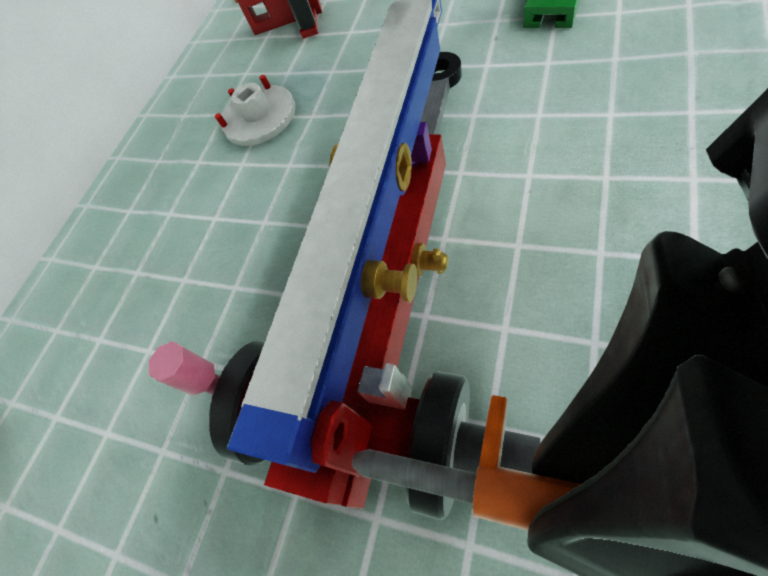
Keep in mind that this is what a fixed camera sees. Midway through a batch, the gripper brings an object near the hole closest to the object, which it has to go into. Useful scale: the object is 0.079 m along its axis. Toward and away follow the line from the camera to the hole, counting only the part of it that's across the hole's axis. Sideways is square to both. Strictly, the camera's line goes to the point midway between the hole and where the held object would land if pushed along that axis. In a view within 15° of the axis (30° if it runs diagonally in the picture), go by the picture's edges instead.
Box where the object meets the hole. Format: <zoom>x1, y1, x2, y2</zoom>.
<zoom>330, 370, 470, 510</zoom>
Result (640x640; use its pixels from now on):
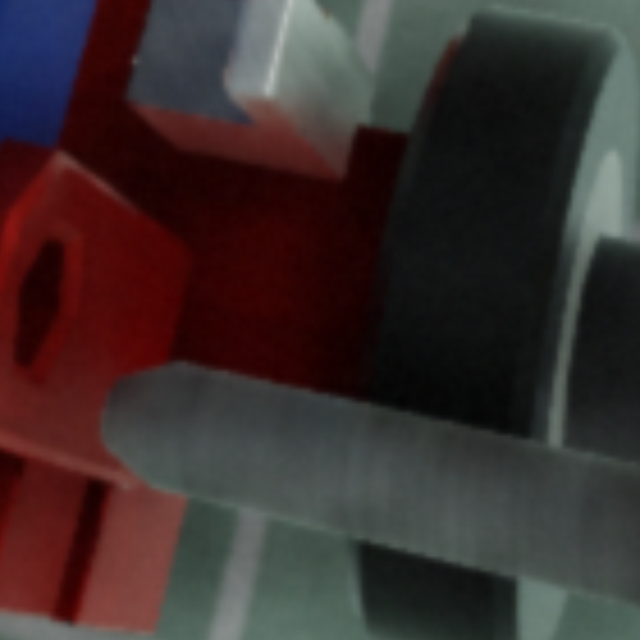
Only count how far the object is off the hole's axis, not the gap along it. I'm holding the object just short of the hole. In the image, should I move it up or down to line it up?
up
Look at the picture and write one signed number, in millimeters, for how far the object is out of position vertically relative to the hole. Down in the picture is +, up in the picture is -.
+6 mm
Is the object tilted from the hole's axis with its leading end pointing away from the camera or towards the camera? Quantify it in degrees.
2° away
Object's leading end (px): (112, 411)
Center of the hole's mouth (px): (49, 302)
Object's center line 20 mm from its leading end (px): (397, 478)
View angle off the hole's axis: 69°
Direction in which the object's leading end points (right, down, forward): [-0.94, -0.08, 0.34]
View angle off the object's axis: 70°
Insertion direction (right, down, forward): [-0.94, -0.11, 0.32]
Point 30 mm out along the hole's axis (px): (478, 403)
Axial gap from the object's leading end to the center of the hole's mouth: 6 mm
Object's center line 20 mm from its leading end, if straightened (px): (398, 483)
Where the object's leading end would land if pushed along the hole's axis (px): (38, 392)
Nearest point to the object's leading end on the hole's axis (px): (123, 320)
